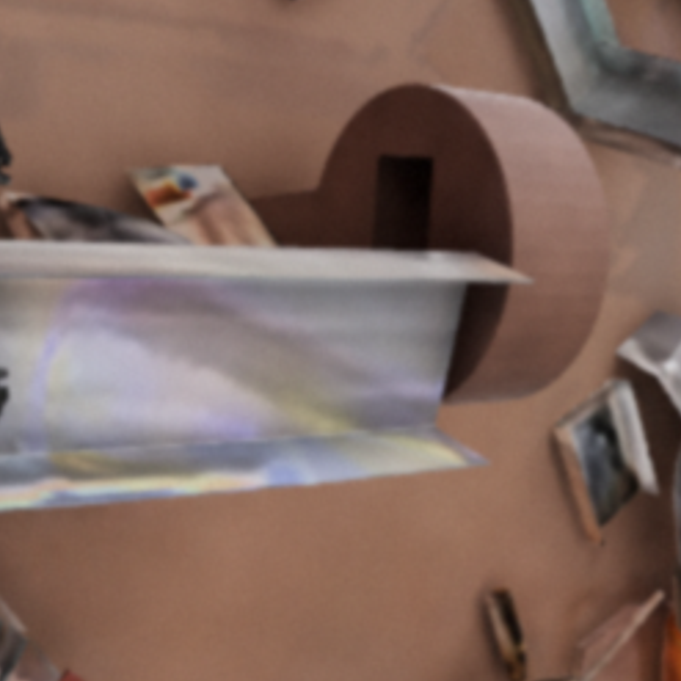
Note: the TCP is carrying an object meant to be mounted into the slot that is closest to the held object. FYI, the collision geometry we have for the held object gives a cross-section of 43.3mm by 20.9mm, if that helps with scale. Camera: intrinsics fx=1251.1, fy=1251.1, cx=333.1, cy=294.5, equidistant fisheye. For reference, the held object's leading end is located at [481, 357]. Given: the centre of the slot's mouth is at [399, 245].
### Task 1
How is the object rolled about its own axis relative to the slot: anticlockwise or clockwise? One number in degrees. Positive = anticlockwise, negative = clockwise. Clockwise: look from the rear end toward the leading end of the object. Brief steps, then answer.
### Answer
Across its leading end, its midline runs from [460, 445] to [502, 265]
Matched to the slot, that would run from [473, 451] to [488, 261]
So it's rolled about 12° clockwise
Answer: -12

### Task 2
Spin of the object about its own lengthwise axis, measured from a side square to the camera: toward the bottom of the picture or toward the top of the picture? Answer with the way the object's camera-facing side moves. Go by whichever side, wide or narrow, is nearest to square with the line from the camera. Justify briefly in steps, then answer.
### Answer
Across its leading end, its midline runs from [460, 445] to [502, 265]
Square to the camera, that would run from [484, 453] to [477, 261]
So it's rolled about 22° toward the bottom of the picture
Answer: down

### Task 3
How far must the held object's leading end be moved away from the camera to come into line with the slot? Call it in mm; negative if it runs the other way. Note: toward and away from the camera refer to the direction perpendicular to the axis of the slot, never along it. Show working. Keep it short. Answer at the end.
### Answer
Leading end at [481, 357], slot at [399, 245]
Gap along the axis ≈ 1.8 mm
Pushed straight in, it lands at [487, 357]
Its miss has a component of 86.8 px nearer to the camera
Scale that way ≈ 2.75 px/mm
Offset = 86.8 / 2.75 = 31.6 mm
Answer: 31.6
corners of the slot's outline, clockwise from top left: [378, 154], [433, 156], [421, 341], [367, 329]
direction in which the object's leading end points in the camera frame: [0.81, 0.00, 0.58]
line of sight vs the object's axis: 48 degrees
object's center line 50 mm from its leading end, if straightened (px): [294, 365]
